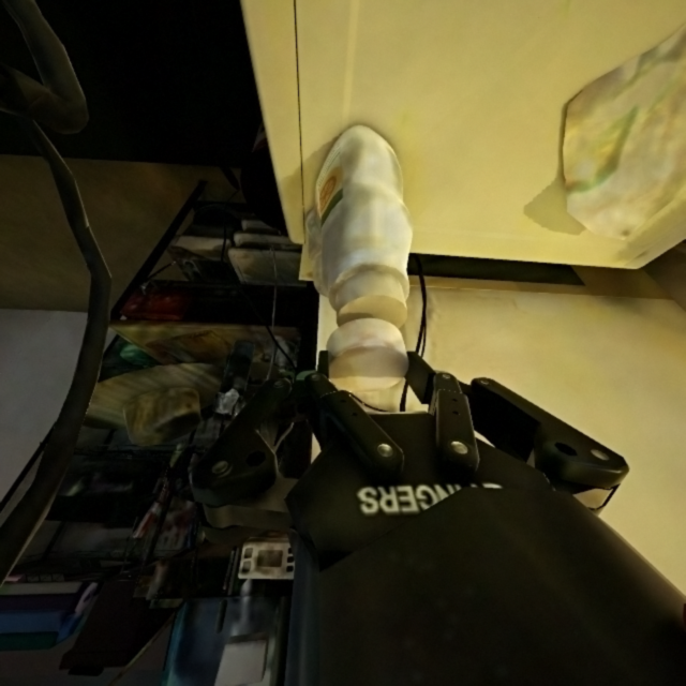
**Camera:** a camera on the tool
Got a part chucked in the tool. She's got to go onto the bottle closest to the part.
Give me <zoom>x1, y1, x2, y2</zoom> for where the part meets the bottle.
<zoom>290, 250, 430, 390</zoom>
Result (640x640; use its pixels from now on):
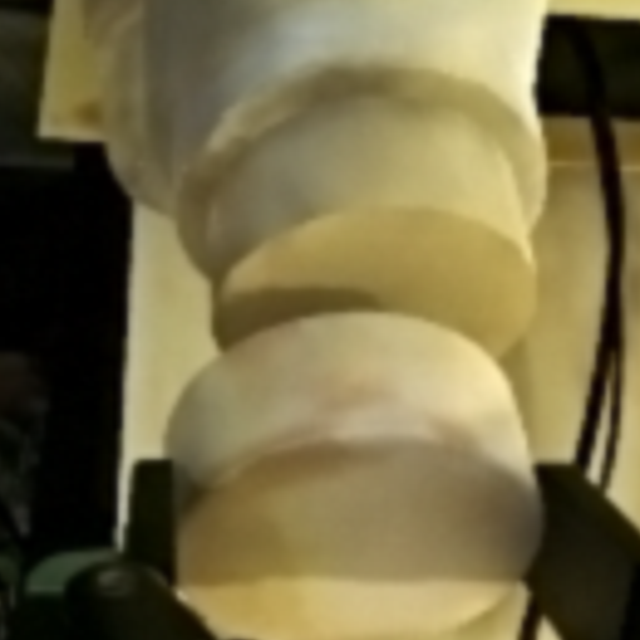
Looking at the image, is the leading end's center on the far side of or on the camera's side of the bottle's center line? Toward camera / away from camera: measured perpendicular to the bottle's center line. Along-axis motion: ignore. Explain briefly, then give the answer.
Leading end at [338, 438], bottle at [372, 320]
Gap along the axis ≈ 13.7 mm
Pushed straight on, it lands at [331, 374]
Its miss has a component of 49.6 px away from the camera
Scale that way ≈ 3.22 px/mm
Offset = 49.6 / 3.22 = 15.4 mm
Final answer: far side
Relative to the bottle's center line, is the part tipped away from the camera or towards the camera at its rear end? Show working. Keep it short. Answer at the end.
Leading end at [338, 438]
20 mm back along its center line: [351, 527]
If it were straight, that would be at [347, 540]
The difference has a component of 9.7 px towards the camera
At about 2.52 px/mm, that's 9.7 / 2.52 = 3.8 mm
Its rear end leans asin(3.8 / 20) = 11° that way, so its leading end points away from the camera
Final answer: towards
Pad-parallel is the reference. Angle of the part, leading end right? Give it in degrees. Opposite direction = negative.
0
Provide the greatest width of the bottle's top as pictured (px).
327
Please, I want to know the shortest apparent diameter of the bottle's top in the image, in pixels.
193
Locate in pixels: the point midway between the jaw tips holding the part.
[346, 502]
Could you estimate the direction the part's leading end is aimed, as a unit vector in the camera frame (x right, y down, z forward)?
[-0.04, -0.73, 0.68]
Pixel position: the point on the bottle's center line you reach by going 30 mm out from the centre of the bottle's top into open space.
[392, 473]
